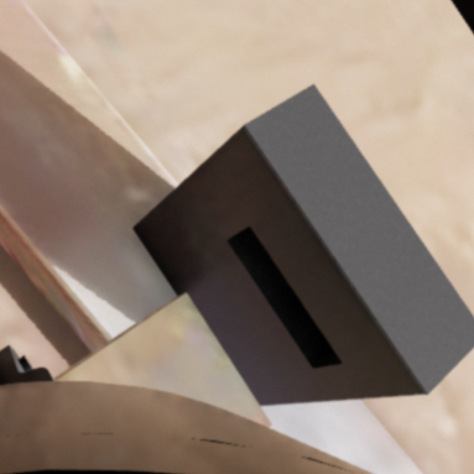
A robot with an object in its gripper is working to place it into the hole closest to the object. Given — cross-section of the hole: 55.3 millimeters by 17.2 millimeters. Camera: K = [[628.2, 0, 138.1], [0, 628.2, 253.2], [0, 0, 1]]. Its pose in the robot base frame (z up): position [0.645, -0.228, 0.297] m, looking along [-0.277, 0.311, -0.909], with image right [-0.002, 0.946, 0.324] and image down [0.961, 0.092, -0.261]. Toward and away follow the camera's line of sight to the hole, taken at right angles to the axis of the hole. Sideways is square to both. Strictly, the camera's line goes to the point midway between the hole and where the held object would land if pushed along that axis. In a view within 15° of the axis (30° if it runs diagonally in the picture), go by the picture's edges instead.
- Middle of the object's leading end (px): (220, 360)
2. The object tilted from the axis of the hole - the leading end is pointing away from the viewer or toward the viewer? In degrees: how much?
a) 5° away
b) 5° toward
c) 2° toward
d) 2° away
a
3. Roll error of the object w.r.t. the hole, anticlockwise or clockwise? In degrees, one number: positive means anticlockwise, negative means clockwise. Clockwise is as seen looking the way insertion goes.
0
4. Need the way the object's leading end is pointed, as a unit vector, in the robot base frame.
[-0.58, 0.81, -0.09]
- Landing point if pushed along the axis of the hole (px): (288, 306)
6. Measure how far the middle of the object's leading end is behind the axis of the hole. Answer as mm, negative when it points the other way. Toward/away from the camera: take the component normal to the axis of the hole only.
0
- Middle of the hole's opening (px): (282, 299)
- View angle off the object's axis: 60°
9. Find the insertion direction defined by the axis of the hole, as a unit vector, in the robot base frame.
[-0.59, 0.81, 0.00]
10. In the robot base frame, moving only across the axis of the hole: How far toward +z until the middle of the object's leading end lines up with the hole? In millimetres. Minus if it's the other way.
-1
